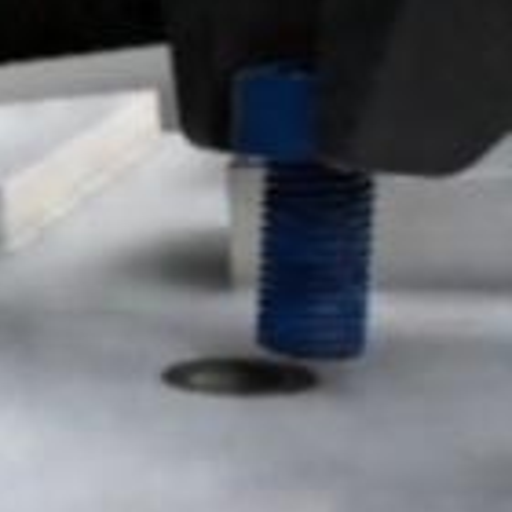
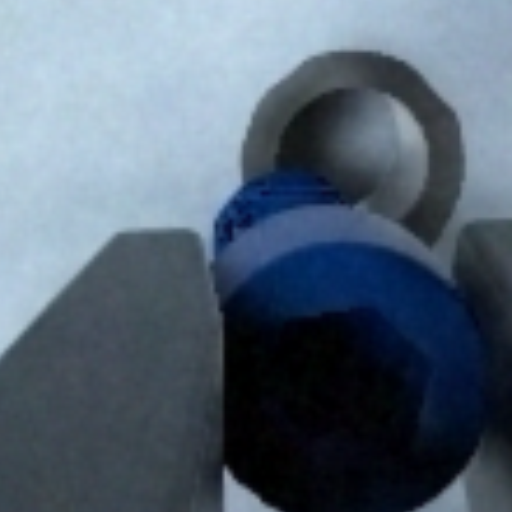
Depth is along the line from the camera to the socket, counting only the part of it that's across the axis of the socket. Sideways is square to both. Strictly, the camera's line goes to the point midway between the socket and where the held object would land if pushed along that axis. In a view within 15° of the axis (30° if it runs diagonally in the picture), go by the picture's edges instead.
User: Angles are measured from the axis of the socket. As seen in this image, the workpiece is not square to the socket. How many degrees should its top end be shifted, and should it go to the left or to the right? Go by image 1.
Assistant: 3 degrees, to the left
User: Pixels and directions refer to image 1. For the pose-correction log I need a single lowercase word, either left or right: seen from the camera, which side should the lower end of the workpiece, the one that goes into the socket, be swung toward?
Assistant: right
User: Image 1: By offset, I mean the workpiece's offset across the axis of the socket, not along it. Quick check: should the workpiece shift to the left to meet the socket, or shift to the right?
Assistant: It should shift to the left.
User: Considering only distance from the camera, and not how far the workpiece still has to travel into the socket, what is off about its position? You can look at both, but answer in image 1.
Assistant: It is too close to the camera
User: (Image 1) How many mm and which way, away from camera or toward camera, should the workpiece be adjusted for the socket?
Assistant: 1.4 mm away from the camera.
